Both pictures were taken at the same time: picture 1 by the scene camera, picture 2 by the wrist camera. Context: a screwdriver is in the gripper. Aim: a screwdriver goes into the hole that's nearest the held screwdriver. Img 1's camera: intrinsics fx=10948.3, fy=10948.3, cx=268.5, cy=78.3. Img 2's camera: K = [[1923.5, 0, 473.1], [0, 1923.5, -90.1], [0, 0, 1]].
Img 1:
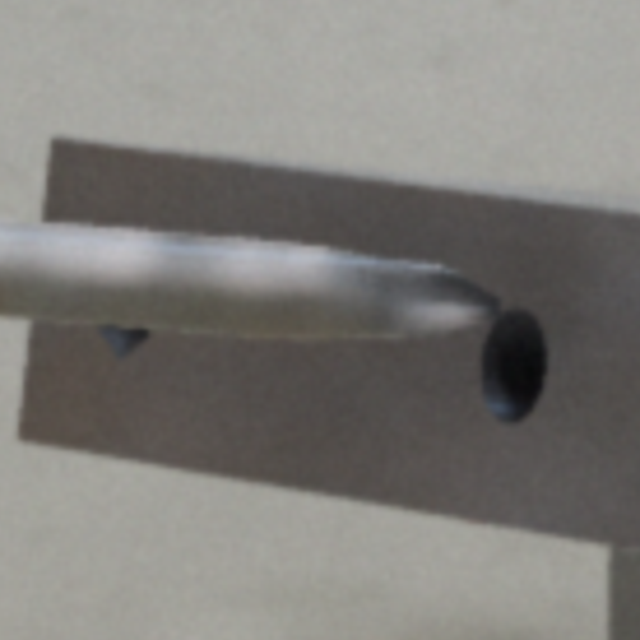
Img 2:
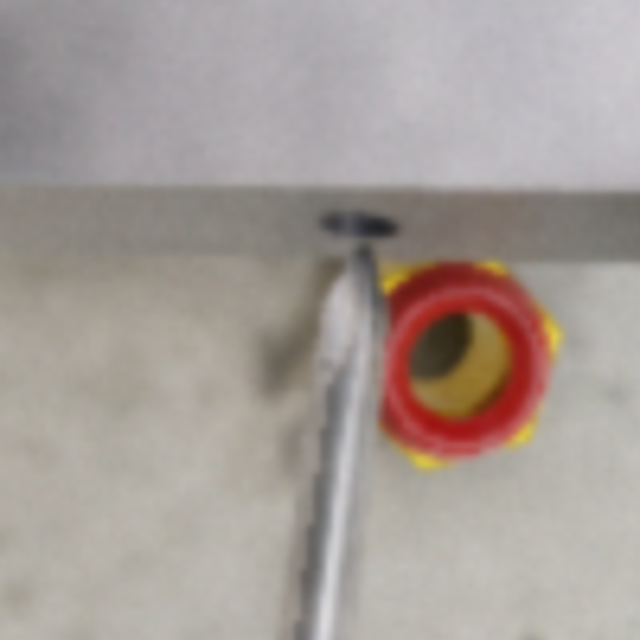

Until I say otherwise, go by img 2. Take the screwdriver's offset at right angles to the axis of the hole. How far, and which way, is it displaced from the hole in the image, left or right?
0.8 mm right
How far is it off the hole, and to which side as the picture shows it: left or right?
0.8 mm to the right
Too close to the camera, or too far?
Too close.
